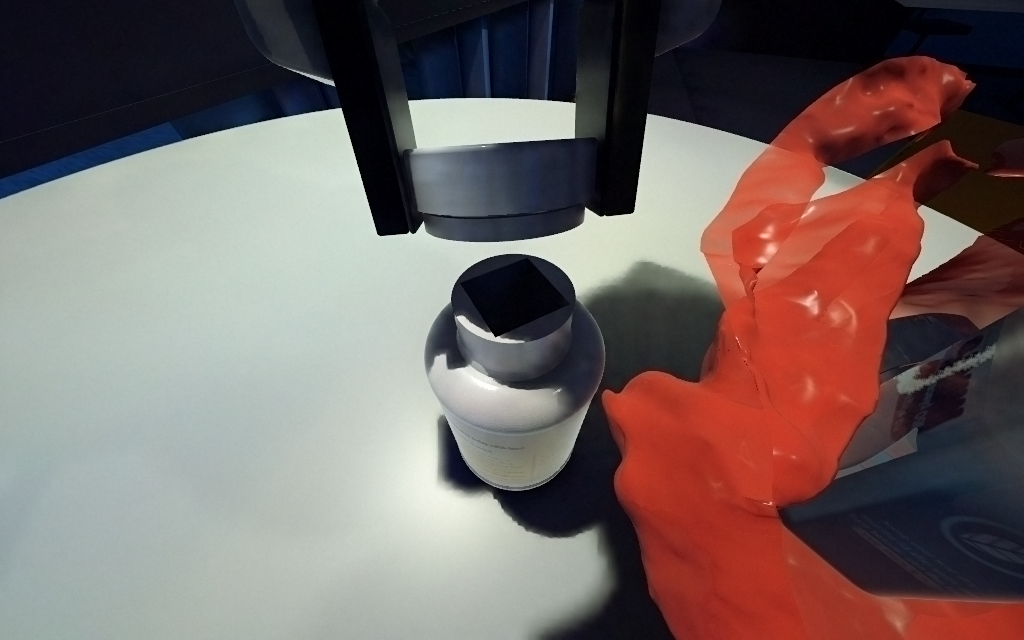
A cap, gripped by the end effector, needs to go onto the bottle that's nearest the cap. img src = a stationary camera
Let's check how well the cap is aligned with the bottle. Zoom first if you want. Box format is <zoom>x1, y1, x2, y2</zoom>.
<zoom>370, 70, 710, 410</zoom>
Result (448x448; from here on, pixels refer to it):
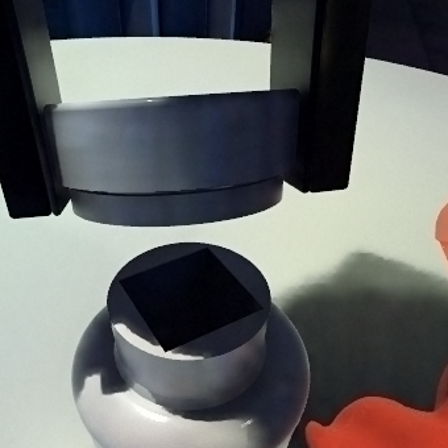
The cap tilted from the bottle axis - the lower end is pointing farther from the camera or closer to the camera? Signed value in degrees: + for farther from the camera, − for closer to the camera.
-21
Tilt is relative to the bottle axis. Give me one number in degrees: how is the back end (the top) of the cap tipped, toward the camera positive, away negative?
-21°
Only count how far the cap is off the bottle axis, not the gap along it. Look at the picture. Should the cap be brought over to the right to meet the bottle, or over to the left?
right
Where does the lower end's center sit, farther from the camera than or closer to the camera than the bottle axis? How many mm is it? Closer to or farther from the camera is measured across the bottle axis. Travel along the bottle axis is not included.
7.5 mm farther
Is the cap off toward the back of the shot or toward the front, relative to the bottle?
Toward the back
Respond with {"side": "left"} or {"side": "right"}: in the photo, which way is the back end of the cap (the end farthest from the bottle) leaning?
{"side": "left"}
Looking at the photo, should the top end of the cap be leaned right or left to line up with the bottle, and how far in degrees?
Right, 2°
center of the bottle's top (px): [188, 293]
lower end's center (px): [177, 198]
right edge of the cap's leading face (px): [280, 191]
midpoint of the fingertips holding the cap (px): [179, 199]
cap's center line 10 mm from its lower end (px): [173, 135]
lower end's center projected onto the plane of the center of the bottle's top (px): [180, 268]
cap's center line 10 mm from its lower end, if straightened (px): [175, 142]
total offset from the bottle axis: 7.7 mm
